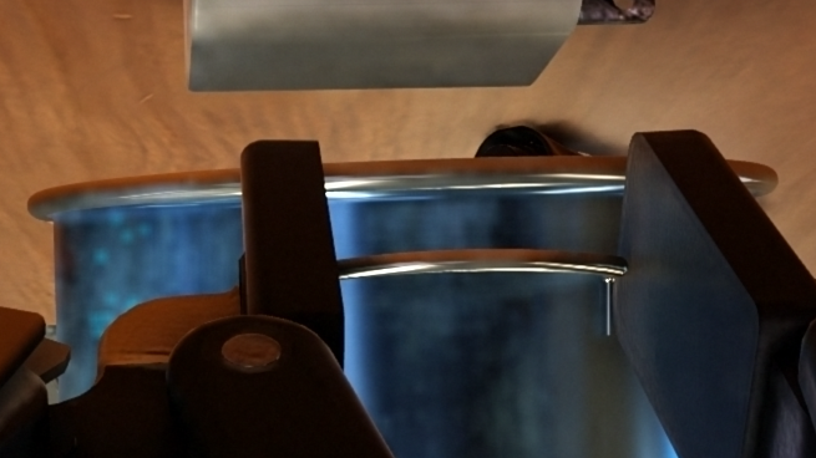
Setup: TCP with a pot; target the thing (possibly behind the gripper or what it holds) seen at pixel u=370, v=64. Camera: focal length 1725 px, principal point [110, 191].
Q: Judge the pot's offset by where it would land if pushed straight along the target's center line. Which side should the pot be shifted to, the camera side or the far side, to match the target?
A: The camera side, 12.4 mm.

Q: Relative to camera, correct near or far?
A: Near

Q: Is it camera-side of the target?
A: No.

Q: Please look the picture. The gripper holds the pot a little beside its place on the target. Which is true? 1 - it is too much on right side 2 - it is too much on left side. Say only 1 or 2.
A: 1

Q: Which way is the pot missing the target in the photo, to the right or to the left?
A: It's missing it to the right.

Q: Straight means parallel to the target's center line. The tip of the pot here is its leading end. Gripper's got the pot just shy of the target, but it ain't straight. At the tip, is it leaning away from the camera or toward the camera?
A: Toward

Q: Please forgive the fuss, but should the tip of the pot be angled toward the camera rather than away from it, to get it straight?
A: No

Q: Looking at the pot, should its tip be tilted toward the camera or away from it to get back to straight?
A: away
